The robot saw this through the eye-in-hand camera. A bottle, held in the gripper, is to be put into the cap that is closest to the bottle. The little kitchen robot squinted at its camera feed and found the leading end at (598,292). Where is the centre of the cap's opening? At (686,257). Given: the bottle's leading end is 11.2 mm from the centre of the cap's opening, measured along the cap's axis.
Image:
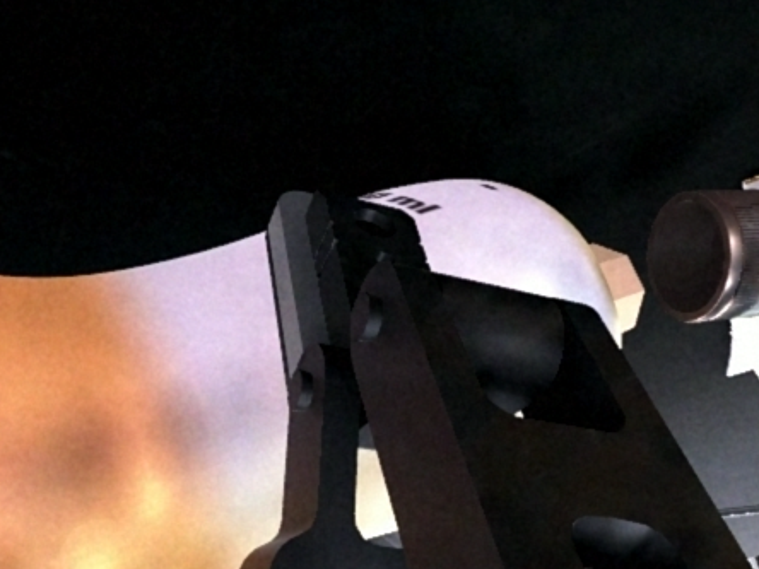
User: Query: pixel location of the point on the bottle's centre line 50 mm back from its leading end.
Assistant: (474,332)
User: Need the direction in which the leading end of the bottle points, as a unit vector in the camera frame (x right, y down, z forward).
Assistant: [0.75, -0.23, 0.62]
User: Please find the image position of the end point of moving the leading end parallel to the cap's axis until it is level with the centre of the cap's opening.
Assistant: (637,290)
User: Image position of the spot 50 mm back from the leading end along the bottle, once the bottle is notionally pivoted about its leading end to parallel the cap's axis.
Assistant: (414,302)
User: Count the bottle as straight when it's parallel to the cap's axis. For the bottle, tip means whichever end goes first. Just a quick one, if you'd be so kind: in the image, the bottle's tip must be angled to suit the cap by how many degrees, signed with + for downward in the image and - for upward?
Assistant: +8°
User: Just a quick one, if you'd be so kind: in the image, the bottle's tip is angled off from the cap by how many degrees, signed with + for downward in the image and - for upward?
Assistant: -8°
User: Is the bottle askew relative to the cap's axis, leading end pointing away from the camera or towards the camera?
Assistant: away
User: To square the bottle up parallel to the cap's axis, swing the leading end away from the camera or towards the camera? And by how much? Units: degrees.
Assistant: towards, 26°
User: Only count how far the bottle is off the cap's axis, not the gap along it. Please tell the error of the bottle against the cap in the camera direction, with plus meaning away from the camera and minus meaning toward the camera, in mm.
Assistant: +20 mm
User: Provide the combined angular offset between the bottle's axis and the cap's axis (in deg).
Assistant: 28°
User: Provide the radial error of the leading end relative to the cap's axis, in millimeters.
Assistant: 21 mm
